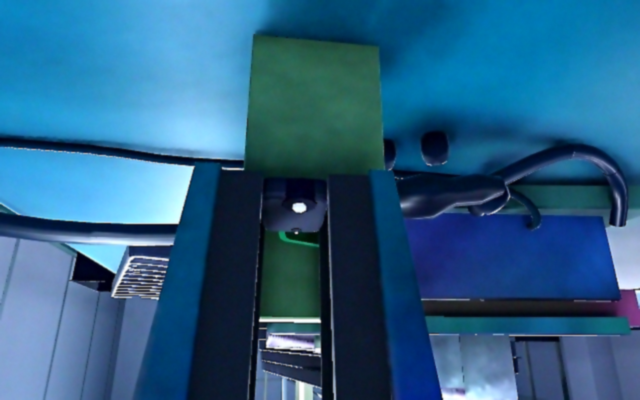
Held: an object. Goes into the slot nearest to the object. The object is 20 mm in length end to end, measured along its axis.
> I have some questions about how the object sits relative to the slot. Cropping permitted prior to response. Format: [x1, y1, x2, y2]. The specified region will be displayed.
[190, 120, 380, 310]
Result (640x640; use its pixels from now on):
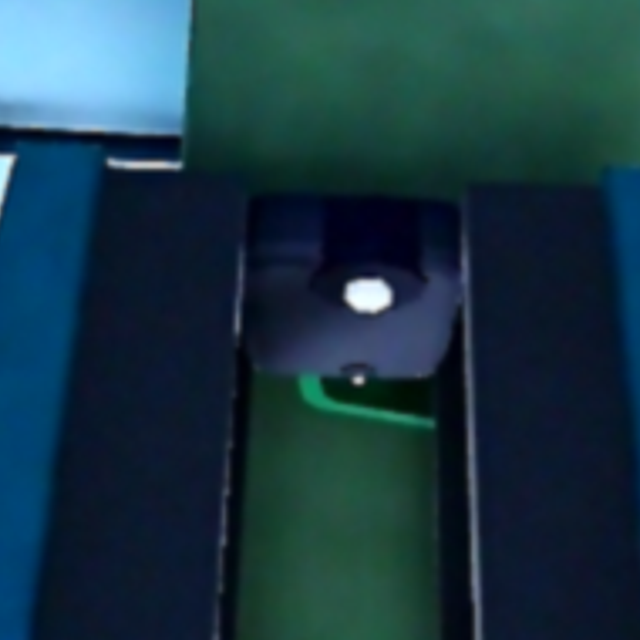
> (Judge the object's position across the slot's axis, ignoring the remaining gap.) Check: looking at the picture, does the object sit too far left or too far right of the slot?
Too far left
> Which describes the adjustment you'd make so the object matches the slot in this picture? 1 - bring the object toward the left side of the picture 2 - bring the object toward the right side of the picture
2
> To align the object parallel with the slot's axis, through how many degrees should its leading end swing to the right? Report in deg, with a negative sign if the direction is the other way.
-3.4
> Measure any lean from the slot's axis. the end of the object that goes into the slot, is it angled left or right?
right
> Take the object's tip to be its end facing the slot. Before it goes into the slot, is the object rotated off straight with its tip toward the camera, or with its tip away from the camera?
It's rotated with its tip toward the camera.
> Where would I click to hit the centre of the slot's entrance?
(428, 373)
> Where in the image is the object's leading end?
(343, 354)
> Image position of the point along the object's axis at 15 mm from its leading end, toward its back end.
(353, 257)
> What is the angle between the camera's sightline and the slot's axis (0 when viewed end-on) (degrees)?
15.8°
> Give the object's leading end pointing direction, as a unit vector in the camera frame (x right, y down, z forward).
[-0.10, 0.42, 0.90]
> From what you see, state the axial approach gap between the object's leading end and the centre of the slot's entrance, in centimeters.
0.26 cm
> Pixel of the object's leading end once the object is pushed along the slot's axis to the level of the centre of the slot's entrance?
(341, 364)
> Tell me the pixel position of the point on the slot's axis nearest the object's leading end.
(433, 364)
